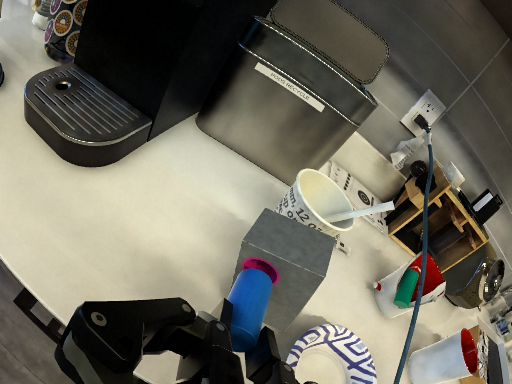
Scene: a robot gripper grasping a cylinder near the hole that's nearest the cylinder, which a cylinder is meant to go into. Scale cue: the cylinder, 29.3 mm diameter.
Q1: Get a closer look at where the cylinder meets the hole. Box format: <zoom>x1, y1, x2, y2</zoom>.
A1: <zoom>160, 234, 310, 384</zoom>
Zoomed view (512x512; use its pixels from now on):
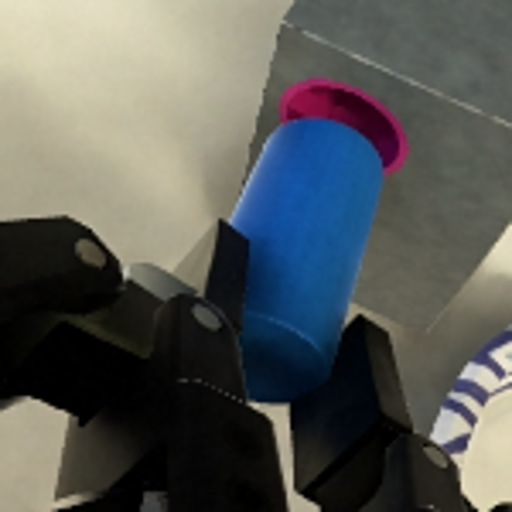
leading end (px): (323, 165)
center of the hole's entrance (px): (341, 131)
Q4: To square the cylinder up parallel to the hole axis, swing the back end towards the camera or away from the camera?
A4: away
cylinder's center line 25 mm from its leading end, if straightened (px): (277, 244)
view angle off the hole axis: 52.6 degrees
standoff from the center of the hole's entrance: 11 mm
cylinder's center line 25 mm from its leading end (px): (297, 235)
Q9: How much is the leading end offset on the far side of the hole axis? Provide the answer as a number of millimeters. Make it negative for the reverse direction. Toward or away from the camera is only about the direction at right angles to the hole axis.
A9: 0
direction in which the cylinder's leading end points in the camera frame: [0.21, -0.32, 0.92]
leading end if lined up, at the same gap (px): (323, 164)
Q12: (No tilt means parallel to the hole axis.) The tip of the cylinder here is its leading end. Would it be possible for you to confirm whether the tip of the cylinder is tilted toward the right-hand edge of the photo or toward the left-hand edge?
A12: It is tilted toward the left-hand edge.
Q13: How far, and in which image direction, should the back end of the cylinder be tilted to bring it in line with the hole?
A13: 6.4° to the left
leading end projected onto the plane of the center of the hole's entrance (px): (341, 132)
